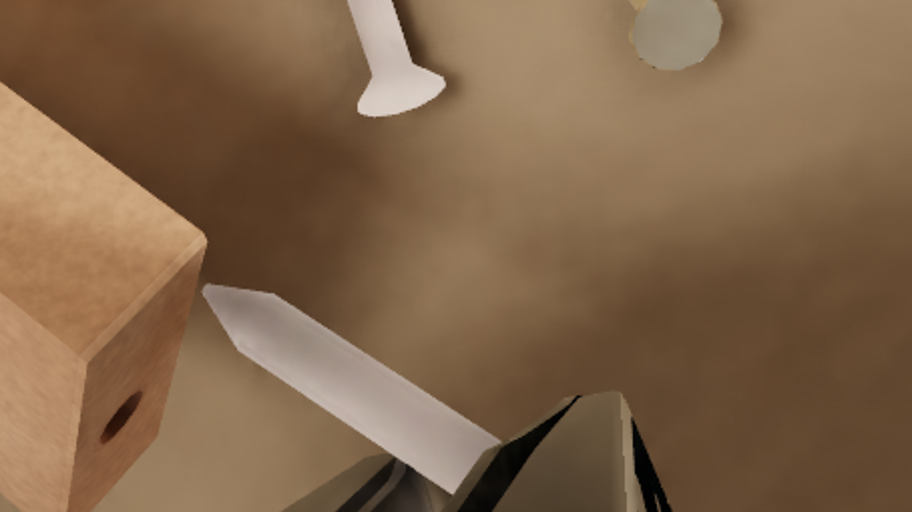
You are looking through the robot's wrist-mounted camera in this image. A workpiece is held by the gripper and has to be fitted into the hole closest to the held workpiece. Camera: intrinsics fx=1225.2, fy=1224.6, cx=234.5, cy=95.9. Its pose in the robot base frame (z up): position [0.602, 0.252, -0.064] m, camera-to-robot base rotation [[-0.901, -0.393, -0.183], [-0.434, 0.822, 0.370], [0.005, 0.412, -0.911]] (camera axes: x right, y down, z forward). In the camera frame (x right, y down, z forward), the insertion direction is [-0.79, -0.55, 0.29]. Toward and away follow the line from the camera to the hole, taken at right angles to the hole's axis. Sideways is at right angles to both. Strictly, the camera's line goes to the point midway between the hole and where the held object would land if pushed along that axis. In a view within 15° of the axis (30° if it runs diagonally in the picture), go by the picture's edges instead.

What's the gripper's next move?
Swing the workpiece's tail end 3 deg toward the bottom of the picture and 4 deg to the far side, pivoting on its leading end. Move the workpiece 10.5 mm toward the bottom of the picture and 14.1 mm to the far side. Then slide it straight in.
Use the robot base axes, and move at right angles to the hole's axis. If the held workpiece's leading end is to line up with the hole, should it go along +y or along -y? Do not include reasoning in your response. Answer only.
+y
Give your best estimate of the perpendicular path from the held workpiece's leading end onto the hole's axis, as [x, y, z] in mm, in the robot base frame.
[-2.7, 16.7, -4.8]
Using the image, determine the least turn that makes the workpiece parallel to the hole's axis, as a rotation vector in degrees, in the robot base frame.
[-2, -1, -4]
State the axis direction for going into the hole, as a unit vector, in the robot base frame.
[0.87, 0.00, -0.49]
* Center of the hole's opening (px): (121, 417)
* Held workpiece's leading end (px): (204, 288)
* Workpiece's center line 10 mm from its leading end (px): (332, 372)
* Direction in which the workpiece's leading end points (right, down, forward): [-0.81, -0.48, 0.34]
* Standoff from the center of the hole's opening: 2.3 mm
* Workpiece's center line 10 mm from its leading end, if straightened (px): (328, 381)
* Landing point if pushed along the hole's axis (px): (178, 267)
